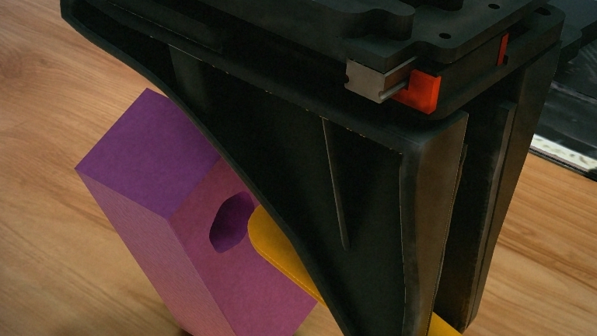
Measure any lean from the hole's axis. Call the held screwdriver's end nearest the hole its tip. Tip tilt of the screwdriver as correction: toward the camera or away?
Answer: As correction, the tip should be tilted 12.4° away from the camera.
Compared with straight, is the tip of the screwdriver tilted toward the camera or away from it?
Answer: The tip is tilted 12.4° toward the camera.
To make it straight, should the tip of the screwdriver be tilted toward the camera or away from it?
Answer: The tip should be tilted 12.4° away from the camera.
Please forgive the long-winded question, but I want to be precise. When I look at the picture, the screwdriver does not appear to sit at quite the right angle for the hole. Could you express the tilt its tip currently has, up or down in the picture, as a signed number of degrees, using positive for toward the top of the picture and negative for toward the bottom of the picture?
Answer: +10.1°
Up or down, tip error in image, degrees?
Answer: Up 10.1°
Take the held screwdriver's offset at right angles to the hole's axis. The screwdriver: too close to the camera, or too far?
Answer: Too close
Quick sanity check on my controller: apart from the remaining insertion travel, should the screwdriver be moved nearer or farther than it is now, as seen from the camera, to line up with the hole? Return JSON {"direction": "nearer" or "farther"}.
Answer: {"direction": "farther"}
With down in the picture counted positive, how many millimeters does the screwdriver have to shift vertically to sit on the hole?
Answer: 5.6 mm
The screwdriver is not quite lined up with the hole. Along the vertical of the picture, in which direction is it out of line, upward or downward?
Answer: Upward
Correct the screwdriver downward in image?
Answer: Yes
